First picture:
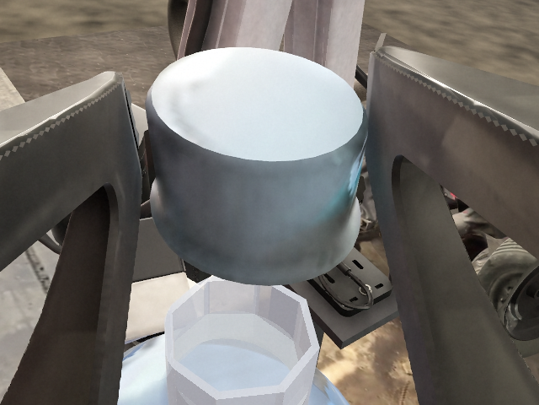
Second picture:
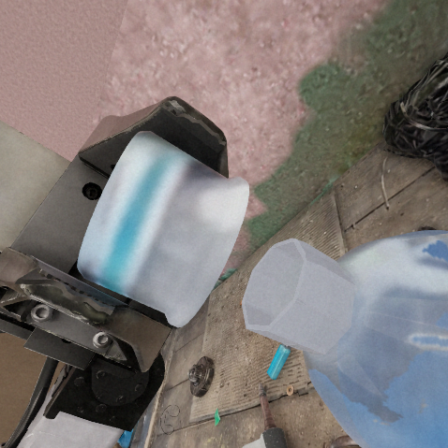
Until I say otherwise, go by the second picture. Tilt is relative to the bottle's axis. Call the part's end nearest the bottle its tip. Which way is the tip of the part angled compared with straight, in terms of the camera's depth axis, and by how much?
Toward the camera, 5°

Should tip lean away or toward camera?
away

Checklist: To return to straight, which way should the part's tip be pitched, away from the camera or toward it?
The tip should be pitched 5° away from the camera.

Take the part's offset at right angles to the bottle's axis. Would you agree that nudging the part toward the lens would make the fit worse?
Yes

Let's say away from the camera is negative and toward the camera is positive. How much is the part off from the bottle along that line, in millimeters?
+8 mm

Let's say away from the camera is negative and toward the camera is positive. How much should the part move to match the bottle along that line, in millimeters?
-8 mm
